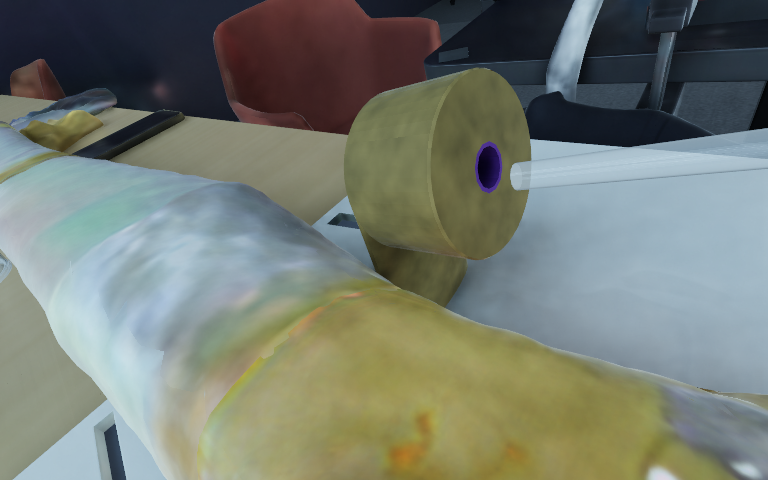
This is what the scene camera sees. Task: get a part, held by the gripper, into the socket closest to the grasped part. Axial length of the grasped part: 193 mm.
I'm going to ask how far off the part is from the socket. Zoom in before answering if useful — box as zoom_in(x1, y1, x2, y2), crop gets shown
zoom_in(430, 0, 730, 300)
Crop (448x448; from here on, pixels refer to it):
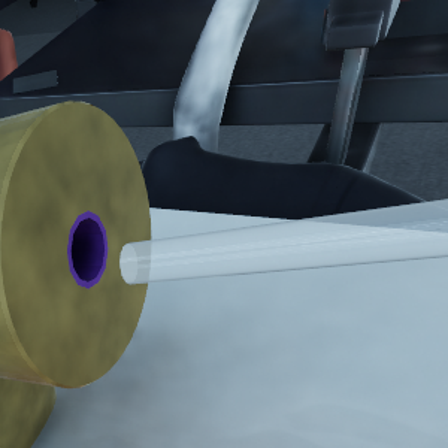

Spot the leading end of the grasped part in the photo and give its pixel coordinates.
(128, 263)

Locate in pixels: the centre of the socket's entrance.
(88, 250)

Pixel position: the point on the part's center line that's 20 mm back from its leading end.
(285, 246)

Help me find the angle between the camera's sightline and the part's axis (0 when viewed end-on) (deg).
66

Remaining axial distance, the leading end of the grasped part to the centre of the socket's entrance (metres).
0.0061 m

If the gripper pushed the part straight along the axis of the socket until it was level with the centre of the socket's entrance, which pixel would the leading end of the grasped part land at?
(91, 264)

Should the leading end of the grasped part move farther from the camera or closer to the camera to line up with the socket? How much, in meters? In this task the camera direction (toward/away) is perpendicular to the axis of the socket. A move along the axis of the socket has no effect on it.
0.0010 m closer

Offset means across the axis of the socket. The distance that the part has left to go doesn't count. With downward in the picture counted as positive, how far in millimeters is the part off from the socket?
+2.2 mm

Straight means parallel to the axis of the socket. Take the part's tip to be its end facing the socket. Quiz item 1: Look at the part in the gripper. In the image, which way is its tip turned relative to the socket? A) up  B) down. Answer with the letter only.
B

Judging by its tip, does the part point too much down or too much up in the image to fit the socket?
down

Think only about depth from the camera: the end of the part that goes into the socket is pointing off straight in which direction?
Toward the camera

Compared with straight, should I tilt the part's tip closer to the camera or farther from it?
Farther from the camera.
